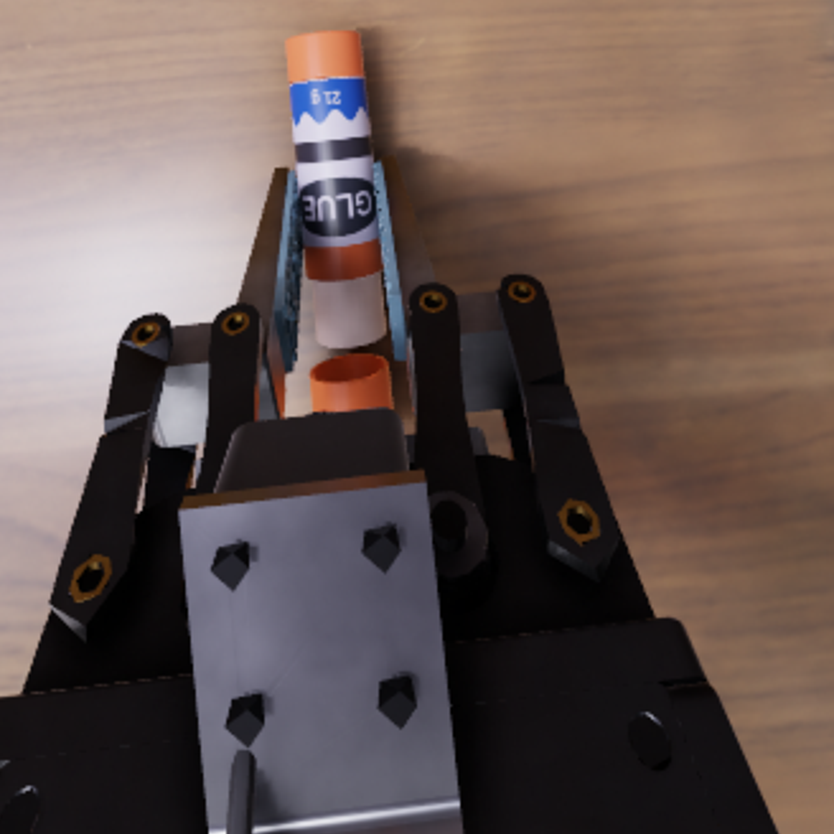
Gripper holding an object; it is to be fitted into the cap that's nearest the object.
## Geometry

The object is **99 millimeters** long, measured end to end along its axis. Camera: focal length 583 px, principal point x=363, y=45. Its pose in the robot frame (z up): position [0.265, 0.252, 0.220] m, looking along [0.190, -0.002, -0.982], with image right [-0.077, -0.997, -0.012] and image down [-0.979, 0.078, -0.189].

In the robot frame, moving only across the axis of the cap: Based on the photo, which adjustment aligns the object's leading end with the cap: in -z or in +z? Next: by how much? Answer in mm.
Hard to tell from this view: probably between 7.0 mm -z and 3.0 mm +z. A closer look or another angle would help.

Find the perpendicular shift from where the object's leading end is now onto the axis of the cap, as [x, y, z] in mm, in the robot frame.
[-0.1, 2.1, -1.6]

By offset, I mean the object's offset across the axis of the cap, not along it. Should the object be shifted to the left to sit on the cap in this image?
Yes

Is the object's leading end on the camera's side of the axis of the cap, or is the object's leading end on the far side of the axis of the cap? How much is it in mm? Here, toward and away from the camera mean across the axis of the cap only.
Unclear from this view: probably between 4.0 mm to the camera's side and 6.0 mm to the far side. I'd look again from closer, or from another side.

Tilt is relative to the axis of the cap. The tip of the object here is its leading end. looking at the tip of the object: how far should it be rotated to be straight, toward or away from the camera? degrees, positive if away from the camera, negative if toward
-3°

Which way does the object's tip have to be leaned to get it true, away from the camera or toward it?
Toward

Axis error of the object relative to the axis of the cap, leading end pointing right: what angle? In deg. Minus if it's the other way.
0

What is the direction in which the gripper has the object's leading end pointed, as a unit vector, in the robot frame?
[-1.00, -0.03, -0.06]

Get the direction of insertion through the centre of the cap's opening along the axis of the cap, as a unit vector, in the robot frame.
[-1.00, -0.03, 0.00]
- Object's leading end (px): x=351, y=334
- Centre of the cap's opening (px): x=348, y=367
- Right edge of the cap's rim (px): x=384, y=362
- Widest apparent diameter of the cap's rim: 71 px
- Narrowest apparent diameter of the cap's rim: 24 px
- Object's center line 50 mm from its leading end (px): x=336, y=178
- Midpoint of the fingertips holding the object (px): x=338, y=195
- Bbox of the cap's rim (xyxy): [313, 355, 383, 381]
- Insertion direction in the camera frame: [0.11, 0.98, -0.19]
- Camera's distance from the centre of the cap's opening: 21.7 cm
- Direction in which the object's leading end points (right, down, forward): [0.10, 0.99, -0.13]
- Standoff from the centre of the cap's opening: 10.3 mm
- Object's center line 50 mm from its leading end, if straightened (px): x=336, y=178
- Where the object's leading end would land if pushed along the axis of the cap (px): x=355, y=368
